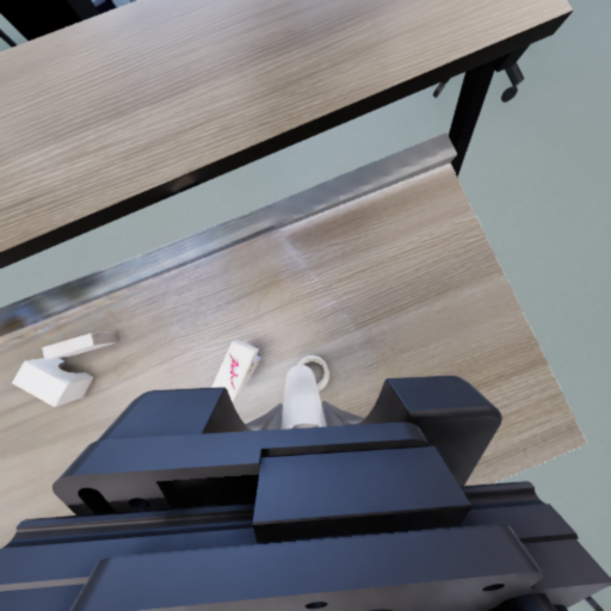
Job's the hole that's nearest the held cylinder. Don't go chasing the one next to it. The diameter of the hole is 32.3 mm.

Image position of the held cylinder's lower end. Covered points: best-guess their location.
(300, 379)
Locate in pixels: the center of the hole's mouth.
(312, 375)
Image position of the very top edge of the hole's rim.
(312, 361)
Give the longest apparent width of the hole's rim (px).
28
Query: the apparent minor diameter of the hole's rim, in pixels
27
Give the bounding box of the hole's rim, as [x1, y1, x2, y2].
[298, 361, 325, 388]
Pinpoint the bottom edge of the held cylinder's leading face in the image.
(300, 393)
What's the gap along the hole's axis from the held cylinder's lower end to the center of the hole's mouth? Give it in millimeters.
Unclear at this size: about 20 to 47 mm. A closer look would help.
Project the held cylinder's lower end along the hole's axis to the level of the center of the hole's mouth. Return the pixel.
(301, 369)
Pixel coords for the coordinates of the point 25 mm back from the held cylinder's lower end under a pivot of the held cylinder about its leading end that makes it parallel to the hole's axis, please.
(299, 387)
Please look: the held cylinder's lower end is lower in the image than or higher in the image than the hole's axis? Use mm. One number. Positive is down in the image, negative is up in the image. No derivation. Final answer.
-6.2
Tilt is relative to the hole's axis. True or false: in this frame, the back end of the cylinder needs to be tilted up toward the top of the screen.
True
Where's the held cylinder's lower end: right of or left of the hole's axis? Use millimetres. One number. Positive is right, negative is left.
-12.7
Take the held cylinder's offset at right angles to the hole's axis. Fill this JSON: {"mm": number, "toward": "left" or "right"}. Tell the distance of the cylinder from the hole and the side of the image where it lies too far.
{"mm": 12.7, "toward": "left"}
